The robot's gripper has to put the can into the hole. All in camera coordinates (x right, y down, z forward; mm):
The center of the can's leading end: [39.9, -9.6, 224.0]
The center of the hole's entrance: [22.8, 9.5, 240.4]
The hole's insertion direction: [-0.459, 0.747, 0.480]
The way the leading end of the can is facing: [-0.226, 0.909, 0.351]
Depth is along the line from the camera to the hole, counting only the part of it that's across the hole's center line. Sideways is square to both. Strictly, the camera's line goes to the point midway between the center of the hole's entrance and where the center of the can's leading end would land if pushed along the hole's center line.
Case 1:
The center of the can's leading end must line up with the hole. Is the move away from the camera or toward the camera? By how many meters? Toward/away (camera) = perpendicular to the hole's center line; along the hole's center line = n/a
Away, 0.0018 m

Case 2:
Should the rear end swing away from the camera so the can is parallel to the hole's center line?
No

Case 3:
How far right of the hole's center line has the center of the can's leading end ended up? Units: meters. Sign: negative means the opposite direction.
0.0048

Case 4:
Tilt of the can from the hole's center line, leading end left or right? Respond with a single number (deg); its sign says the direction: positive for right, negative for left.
17
